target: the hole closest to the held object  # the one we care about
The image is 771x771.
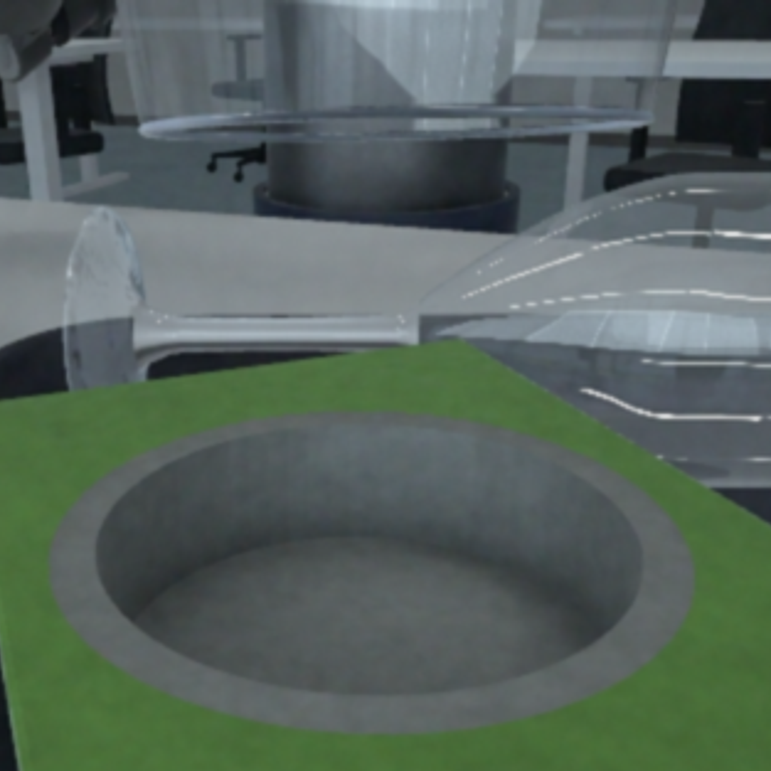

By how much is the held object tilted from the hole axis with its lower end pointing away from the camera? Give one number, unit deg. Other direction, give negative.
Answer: -9
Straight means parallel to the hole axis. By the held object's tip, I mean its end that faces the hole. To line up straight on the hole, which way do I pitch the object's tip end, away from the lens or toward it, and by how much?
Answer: Away from the lens, 9°
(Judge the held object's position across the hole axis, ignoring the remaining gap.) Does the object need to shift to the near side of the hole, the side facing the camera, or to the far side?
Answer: near
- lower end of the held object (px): (390, 133)
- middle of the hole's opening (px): (364, 527)
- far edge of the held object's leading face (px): (388, 140)
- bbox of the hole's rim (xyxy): [95, 424, 643, 694]
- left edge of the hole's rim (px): (103, 520)
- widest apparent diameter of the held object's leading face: 512 px
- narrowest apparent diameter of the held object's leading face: 19 px
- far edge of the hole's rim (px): (368, 424)
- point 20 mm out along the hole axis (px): (366, 403)
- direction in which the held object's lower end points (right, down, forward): [0.01, 0.97, 0.26]
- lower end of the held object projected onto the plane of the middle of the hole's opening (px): (382, 476)
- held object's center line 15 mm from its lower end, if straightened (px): (392, 20)
